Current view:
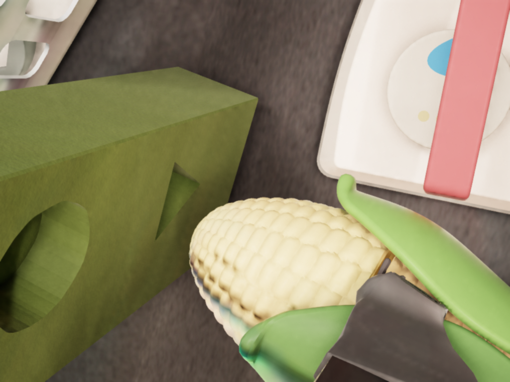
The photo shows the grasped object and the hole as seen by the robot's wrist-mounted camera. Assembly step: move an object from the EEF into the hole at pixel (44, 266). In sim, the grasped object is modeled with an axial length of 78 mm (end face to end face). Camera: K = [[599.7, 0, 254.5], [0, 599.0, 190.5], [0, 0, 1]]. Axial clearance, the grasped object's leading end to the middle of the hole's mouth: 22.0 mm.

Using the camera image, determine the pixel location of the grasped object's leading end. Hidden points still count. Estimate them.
(197, 230)
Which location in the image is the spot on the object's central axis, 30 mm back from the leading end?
(313, 292)
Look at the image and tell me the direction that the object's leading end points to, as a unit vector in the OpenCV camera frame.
[-0.85, -0.42, 0.32]
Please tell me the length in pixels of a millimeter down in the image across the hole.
4.9
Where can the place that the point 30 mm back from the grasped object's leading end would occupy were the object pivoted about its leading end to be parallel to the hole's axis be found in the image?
(317, 286)
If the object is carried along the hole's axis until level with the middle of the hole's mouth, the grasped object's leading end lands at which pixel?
(118, 193)
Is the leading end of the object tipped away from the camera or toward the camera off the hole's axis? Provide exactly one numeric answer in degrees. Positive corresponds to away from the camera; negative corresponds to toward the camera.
3
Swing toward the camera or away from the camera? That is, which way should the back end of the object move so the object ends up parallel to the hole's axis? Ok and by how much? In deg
Away, 3°
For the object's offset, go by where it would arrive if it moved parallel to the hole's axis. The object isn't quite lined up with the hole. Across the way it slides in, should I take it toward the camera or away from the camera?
toward
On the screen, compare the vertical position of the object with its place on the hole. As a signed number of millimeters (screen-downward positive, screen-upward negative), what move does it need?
+22 mm
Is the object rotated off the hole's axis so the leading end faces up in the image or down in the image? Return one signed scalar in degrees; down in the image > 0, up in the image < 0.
-3
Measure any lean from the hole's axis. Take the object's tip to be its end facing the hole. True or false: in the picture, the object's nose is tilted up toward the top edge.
True
